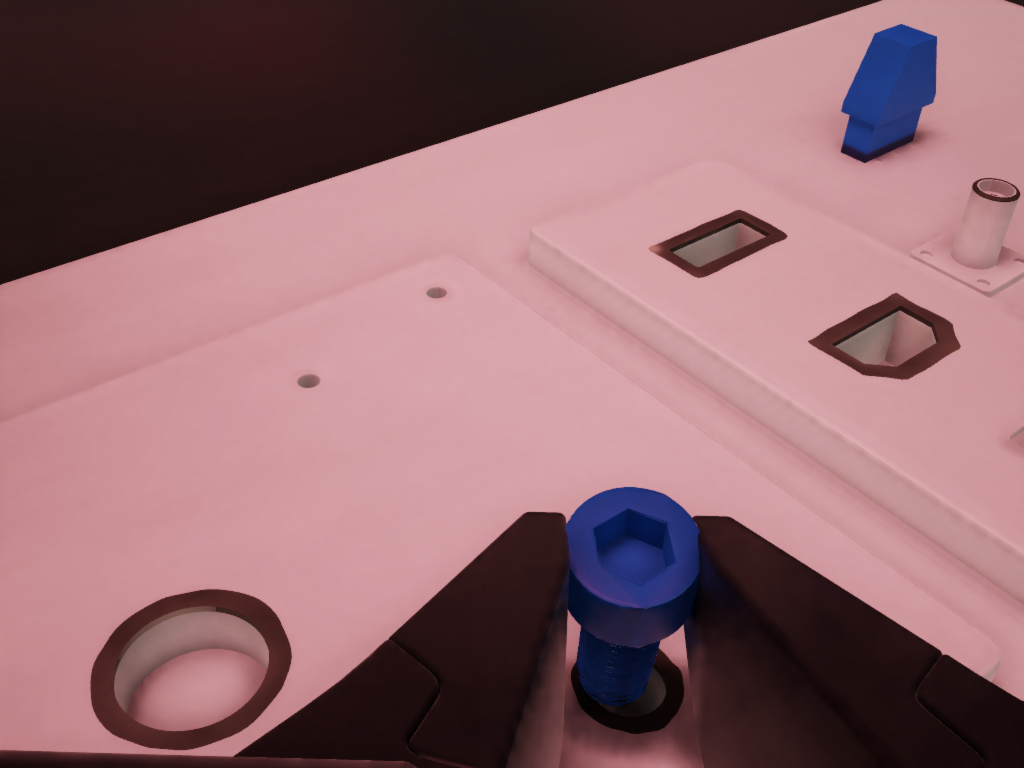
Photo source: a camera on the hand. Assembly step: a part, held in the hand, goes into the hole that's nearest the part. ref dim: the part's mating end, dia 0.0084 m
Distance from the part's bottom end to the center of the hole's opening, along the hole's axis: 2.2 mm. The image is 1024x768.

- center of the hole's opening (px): x=627, y=683
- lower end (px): x=612, y=670
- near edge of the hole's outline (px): x=622, y=716
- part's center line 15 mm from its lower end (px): x=623, y=610
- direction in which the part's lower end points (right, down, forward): [0.00, 0.61, 0.79]
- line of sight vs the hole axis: 37 degrees
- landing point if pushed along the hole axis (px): x=611, y=682
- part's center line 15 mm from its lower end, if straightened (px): x=625, y=580

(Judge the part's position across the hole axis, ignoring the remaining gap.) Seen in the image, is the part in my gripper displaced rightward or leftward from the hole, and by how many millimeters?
Leftward, 1.8 mm

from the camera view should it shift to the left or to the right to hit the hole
to the right

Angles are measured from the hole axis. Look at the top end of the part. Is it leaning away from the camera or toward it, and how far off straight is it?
Toward the camera, 14 degrees

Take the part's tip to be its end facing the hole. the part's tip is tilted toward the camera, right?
no
